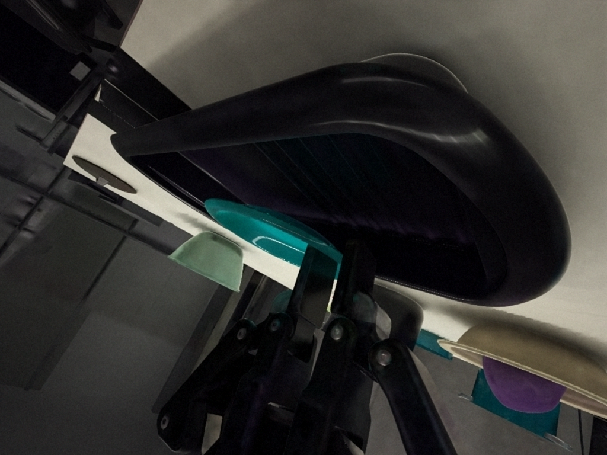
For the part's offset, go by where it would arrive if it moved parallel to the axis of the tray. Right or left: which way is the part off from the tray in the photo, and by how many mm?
Right, 11 mm
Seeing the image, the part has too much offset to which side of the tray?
The right
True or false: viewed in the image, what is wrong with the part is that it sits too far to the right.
True
